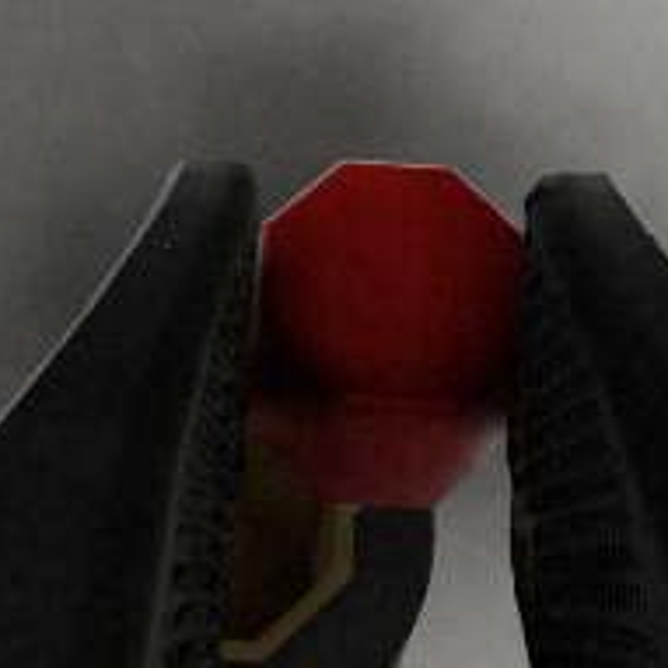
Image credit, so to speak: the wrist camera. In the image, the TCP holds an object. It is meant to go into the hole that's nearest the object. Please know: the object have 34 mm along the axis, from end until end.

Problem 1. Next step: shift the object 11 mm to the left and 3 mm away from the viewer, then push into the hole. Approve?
Yes. It's already straight, so go ahead.

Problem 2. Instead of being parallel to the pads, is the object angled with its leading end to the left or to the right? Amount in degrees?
Left, 3 deg
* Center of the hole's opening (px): (208, 505)
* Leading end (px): (349, 500)
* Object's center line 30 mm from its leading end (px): (392, 311)
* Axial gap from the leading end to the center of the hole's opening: 15 mm
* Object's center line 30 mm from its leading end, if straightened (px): (400, 307)
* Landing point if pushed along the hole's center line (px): (329, 572)
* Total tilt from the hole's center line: 1 deg
